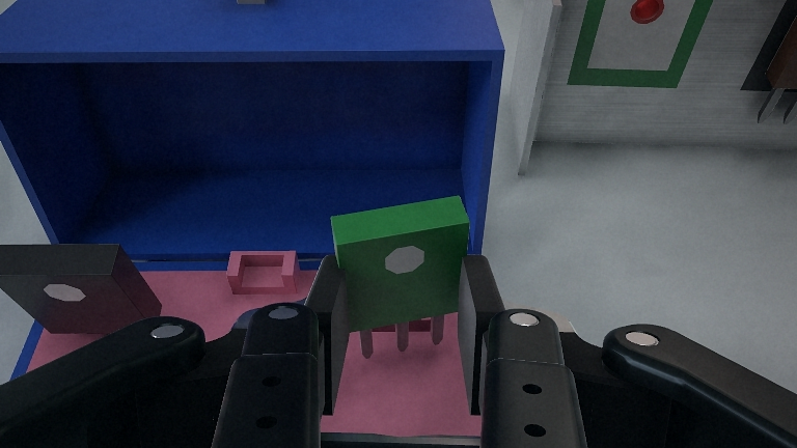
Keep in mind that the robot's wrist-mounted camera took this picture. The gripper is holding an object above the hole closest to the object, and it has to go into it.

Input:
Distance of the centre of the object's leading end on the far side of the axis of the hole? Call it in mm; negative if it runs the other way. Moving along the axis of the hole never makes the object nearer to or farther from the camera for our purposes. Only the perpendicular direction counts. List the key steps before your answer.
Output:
Bottom at (402, 350), hole at (401, 325)
Gap along the axis ≈ 2.7 mm
Pushed straight in, it lands at (402, 354)
Its miss has a component of 28.8 px to the near side
Scale that way ≈ 3.03 px/mm
Offset = 28.8 / 3.03 = 9.5 mm
Answer: -9.5
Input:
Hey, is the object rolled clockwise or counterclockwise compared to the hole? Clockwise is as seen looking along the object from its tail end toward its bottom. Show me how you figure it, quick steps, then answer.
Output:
Across its bottom, its midline runs from (364, 357) to (439, 342)
Matched to the hole, that would run from (364, 350) to (440, 349)
So it's rolled about 12° counterclockwise
Answer: Counterclockwise
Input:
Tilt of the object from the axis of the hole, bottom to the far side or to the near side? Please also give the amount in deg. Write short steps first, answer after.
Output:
If it were straight, the object would be seen about 29° from end-on
It's seen about 32° from end-on
Its tail end leans 32 - 29 = 3° to the far side, so its bottom points to the near side
Answer: Near side, 3°
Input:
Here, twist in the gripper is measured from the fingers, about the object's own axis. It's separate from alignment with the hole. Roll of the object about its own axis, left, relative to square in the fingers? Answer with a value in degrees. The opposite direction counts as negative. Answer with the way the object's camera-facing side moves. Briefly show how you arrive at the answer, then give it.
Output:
Across its bottom, its midline runs from (364, 357) to (439, 342)
Square in the fingers, that would run from (364, 349) to (440, 350)
So it's rolled about 14° right
Answer: -14
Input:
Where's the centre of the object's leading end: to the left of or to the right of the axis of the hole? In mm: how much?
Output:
Right, 0.2 mm
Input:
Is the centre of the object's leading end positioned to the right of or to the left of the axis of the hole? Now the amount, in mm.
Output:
Right, 0.2 mm
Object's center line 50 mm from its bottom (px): (400, 231)
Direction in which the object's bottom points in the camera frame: [0.01, 0.69, 0.73]
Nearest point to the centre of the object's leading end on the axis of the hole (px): (401, 321)
